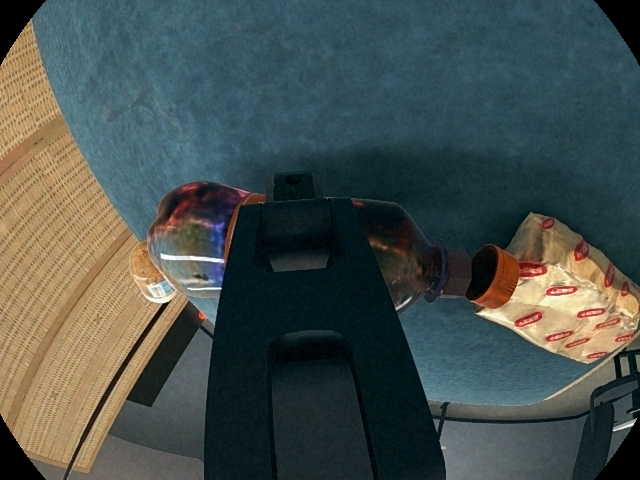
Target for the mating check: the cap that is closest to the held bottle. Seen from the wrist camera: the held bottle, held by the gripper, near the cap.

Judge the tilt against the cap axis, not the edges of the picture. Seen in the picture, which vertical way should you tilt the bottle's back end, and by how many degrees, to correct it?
Up, 14.9°
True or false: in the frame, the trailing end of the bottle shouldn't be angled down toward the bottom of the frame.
True
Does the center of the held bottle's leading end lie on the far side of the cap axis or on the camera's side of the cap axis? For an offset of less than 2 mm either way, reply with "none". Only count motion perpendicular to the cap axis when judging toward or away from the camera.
Far side
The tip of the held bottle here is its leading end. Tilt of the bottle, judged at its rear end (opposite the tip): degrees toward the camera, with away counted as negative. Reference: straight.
2.6°
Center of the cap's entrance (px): [479, 272]
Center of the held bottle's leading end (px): [460, 274]
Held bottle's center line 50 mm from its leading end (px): [365, 263]
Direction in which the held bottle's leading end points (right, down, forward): [0.99, 0.13, -0.09]
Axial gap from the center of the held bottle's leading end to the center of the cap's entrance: 8.4 mm
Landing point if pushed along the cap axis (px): [472, 280]
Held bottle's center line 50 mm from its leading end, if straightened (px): [372, 236]
